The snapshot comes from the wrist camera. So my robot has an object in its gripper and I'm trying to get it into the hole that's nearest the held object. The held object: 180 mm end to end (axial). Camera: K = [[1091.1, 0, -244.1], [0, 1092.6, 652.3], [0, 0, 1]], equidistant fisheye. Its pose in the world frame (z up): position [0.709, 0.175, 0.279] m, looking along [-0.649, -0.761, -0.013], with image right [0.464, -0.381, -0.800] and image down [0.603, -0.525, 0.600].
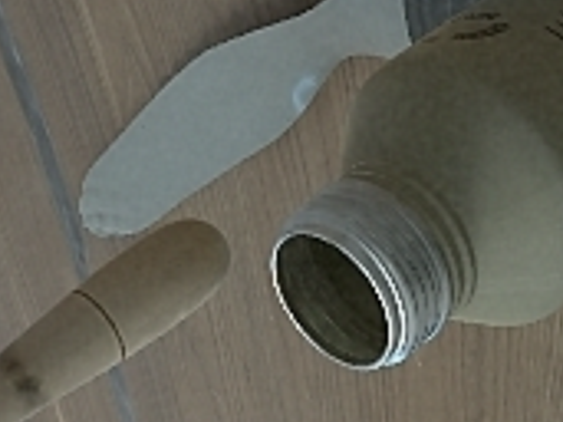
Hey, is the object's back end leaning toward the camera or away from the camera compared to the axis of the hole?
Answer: Away
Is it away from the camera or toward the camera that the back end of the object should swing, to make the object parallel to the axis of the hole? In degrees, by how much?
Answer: Toward, 4°
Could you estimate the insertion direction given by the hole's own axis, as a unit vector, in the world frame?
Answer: [0.00, 0.00, -1.00]
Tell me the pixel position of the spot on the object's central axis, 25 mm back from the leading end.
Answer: (130, 301)
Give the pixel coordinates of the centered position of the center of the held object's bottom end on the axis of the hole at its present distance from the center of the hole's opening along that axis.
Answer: (302, 322)
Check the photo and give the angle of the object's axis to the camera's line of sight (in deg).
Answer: 61°
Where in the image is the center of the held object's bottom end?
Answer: (219, 237)
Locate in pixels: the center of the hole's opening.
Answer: (329, 301)
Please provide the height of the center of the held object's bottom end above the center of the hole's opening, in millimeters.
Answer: 9 mm
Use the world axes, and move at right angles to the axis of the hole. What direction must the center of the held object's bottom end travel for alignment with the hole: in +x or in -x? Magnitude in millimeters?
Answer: +x, 21 mm
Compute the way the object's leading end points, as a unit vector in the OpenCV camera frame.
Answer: [0.80, -0.59, -0.06]
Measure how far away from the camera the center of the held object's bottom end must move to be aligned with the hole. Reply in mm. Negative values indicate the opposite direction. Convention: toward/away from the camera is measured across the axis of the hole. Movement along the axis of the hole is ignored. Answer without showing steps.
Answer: -6
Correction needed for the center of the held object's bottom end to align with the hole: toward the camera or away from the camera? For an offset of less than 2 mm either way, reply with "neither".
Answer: Toward
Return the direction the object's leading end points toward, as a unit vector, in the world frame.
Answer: [0.05, 0.05, -1.00]
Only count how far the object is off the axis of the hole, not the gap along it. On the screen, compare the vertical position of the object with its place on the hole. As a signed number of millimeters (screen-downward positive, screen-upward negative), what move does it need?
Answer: +23 mm
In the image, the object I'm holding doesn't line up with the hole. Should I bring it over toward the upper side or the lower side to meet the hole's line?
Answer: lower
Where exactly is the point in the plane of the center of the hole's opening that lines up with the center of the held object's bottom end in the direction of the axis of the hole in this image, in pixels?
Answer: (247, 218)
